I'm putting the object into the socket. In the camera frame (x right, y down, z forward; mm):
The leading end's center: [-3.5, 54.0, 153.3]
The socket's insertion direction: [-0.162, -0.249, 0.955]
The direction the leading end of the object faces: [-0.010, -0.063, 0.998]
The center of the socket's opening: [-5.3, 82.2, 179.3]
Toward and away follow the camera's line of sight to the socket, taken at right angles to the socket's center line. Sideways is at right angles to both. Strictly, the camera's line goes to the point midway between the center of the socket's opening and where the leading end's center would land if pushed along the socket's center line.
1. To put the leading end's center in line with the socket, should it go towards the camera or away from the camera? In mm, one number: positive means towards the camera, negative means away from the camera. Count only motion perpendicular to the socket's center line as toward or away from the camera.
-33
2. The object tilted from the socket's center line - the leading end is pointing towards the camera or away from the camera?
away
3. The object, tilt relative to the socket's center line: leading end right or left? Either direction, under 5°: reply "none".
right
